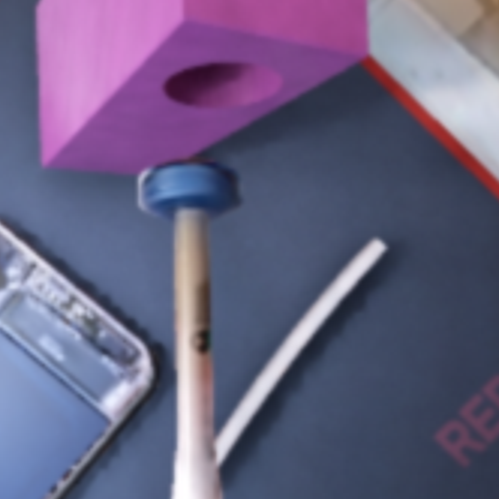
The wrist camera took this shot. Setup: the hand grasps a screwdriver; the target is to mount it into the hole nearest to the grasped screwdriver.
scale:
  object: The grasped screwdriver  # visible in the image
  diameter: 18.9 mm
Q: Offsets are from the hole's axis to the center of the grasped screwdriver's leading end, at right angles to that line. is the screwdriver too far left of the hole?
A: yes

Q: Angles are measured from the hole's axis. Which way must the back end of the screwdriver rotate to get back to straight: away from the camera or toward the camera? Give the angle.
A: Away from the camera, 7°

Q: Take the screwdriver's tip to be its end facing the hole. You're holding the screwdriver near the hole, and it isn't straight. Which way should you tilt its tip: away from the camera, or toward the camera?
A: toward

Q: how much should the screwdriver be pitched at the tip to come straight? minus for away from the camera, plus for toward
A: +7°

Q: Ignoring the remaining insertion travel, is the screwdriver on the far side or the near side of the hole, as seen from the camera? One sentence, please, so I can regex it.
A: It is on the near side.

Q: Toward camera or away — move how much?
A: 4.1 mm away from the camera.
